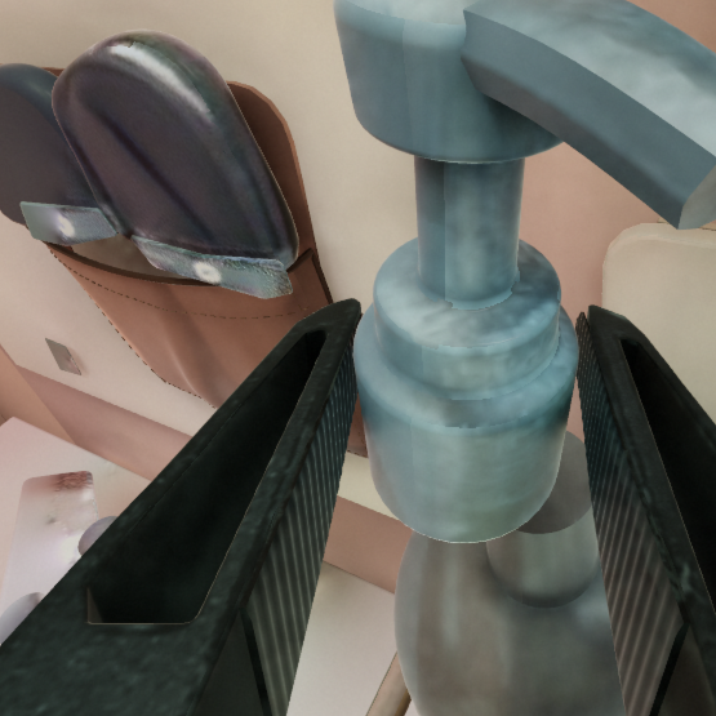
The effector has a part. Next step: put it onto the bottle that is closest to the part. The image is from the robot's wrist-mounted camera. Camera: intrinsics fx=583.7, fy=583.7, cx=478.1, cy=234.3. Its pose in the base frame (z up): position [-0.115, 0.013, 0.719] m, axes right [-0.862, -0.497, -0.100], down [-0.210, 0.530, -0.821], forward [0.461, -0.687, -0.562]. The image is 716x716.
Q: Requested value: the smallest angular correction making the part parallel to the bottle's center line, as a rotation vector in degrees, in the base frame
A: [-2, 7, 0]
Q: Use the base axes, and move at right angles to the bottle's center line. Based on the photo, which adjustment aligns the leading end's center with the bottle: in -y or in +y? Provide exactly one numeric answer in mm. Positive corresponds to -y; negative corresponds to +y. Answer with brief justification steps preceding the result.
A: Move right ≈ 11.9 mm, along [-0.83, -0.56, 0.00]
Move away from the camera ≈ 9.7 mm, along [0.56, -0.83, 0.00]
y: 11.9 × -0.56 + 9.7 × -0.83 = -14.7 mm
So: +14.7
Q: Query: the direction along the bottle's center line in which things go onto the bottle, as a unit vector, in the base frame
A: [0.00, 0.00, -1.00]
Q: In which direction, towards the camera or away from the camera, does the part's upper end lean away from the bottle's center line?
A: towards
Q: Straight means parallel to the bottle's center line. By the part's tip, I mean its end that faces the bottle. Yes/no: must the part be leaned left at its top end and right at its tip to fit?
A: yes
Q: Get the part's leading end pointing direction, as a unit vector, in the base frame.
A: [0.13, 0.03, -0.99]
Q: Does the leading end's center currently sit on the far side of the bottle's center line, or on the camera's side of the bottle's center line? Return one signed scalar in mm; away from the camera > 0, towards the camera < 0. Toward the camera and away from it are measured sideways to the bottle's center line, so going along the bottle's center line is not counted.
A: -9.7
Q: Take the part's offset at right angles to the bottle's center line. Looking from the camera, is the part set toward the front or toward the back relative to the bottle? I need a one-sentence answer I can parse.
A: It is set toward the front.
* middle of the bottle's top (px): (536, 473)
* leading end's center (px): (464, 449)
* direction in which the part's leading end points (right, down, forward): [-0.02, 0.80, 0.59]
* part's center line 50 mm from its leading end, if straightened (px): (412, 169)
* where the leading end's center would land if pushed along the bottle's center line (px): (479, 530)
